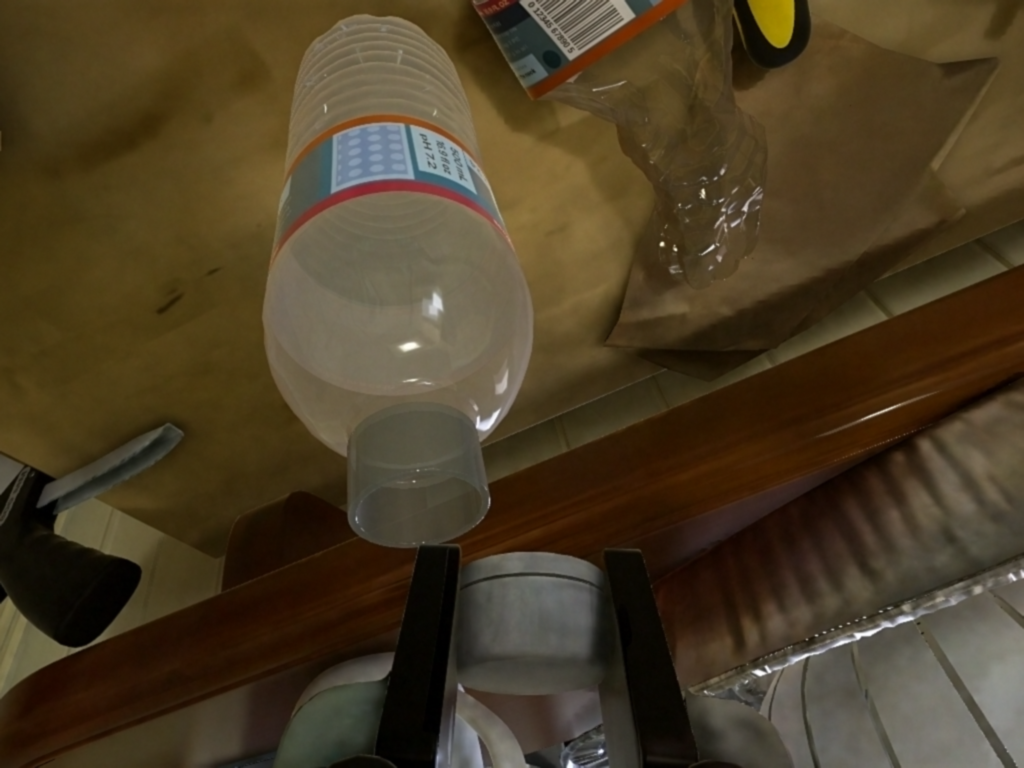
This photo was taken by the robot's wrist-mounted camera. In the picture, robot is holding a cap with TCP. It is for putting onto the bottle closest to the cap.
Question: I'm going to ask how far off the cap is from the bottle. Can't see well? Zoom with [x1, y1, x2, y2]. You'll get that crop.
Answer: [220, 208, 780, 768]
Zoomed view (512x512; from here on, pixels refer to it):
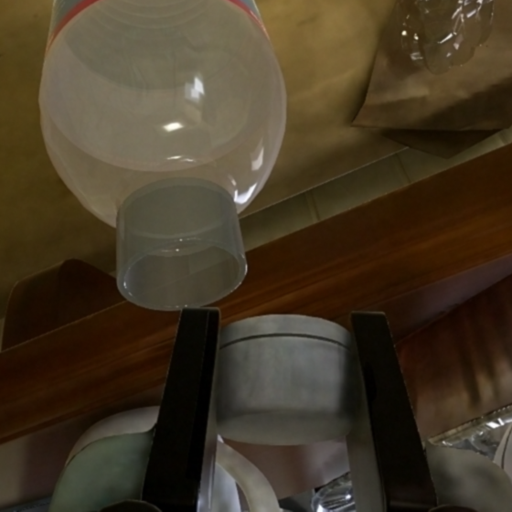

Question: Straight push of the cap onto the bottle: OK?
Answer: No. Tilt the cap's tail end 11° right and 4° closer to the camera, pivoting on its leading end. Move the cap 16.9 mm left and 3.1 mm closer to the camera. Then guide it straight on.
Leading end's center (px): (282, 342)
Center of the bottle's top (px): (183, 278)
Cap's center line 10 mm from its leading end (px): (283, 397)
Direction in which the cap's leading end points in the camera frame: [0.00, -0.77, 0.63]
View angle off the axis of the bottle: 58°
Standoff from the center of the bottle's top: 15.6 mm
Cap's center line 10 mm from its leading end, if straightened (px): (293, 394)
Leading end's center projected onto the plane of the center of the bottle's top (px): (266, 272)
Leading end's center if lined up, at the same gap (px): (190, 352)
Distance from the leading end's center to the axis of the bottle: 17.2 mm
